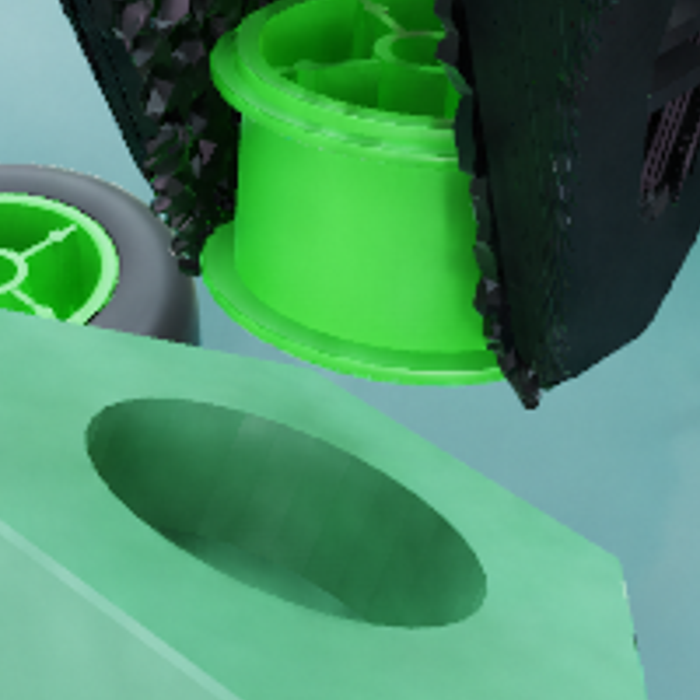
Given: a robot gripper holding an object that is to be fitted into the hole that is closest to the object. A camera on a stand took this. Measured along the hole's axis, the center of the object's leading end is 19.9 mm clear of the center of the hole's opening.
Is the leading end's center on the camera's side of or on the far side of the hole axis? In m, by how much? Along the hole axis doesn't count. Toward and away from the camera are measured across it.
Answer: far side, 0.0044 m
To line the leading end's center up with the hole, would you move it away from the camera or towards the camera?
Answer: towards
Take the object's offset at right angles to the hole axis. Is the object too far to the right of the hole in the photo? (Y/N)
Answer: Y
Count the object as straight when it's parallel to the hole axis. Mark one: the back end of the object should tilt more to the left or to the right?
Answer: right
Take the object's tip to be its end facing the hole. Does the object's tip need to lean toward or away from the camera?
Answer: It needs to lean toward the camera.
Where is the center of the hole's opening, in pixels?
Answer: (285, 504)
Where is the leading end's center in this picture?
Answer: (407, 292)
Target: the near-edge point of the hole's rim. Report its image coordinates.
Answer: (249, 586)
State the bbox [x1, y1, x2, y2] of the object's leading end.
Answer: [201, 202, 616, 398]
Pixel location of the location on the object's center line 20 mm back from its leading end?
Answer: (427, 70)
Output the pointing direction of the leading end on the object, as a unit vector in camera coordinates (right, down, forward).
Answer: [-0.02, 0.91, 0.41]
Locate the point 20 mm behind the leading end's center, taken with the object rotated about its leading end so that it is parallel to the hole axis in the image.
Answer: (499, 72)
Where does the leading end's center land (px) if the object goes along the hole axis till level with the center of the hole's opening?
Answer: (320, 498)
